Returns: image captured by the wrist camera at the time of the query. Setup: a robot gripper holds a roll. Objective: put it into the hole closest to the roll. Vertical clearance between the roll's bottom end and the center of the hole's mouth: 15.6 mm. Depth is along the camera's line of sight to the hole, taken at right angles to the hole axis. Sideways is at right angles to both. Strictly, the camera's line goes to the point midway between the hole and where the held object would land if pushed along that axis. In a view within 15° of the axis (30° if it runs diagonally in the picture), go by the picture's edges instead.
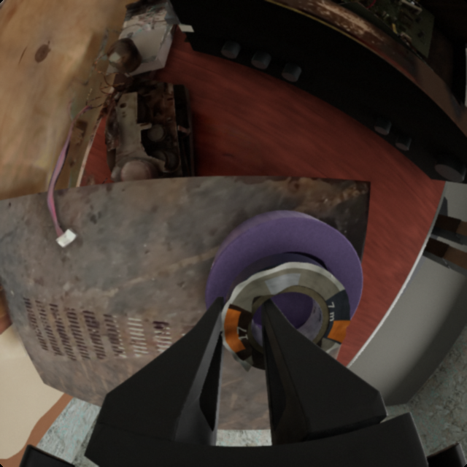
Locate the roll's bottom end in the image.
x=282, y=308

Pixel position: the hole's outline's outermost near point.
x=273, y=255

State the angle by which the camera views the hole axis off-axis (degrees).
32.3

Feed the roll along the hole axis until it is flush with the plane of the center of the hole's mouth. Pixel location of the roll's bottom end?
x=277, y=294

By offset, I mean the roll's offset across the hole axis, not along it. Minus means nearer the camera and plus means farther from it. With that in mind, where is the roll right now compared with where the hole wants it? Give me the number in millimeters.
-7.0 mm

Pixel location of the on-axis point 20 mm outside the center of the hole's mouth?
x=296, y=319

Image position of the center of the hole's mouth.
x=289, y=300

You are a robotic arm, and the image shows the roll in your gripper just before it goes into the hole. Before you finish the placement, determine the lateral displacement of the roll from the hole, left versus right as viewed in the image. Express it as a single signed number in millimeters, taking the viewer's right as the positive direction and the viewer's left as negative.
-5.0 mm

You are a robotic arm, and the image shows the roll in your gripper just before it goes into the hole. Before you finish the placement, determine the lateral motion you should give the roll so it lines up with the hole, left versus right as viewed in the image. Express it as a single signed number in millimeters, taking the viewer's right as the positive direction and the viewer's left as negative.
+5.0 mm

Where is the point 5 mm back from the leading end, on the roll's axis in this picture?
x=283, y=312

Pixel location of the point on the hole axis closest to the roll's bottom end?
x=294, y=314

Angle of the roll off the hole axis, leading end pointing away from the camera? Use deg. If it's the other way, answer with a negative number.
4.3

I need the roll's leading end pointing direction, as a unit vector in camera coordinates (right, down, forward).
[0.05, -0.15, 0.99]

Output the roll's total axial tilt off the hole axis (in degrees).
4.3
